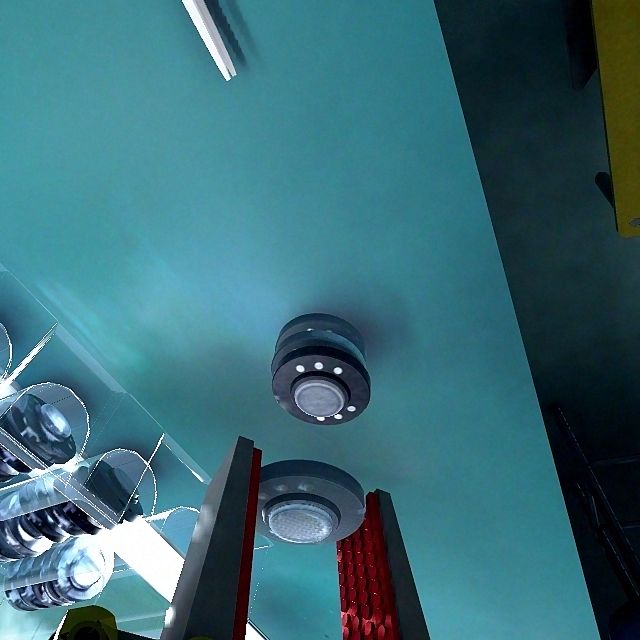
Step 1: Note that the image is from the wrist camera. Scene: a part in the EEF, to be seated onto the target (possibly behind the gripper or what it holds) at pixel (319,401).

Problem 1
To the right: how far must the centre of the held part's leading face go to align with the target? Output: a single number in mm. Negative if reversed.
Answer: 0
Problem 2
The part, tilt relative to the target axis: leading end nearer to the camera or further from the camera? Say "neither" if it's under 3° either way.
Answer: neither
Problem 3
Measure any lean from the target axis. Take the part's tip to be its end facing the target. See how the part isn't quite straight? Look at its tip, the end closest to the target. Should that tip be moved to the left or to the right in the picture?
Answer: Right
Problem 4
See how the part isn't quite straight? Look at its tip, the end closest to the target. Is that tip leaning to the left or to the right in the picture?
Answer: Left
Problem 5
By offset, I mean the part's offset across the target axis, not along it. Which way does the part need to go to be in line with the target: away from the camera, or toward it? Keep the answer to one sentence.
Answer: It needs to go away from the camera.
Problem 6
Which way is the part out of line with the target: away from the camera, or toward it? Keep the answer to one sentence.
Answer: It is out of line toward the camera.
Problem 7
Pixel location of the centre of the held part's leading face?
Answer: (303, 496)
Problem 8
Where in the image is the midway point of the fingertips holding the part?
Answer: (299, 497)
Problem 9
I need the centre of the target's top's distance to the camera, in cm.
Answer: 19.0 cm
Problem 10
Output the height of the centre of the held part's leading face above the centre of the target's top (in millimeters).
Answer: 41 mm
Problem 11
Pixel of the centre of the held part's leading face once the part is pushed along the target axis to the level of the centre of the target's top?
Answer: (320, 396)
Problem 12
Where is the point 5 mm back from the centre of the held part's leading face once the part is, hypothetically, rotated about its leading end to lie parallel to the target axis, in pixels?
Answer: (300, 512)
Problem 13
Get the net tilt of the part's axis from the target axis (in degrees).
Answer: 5°
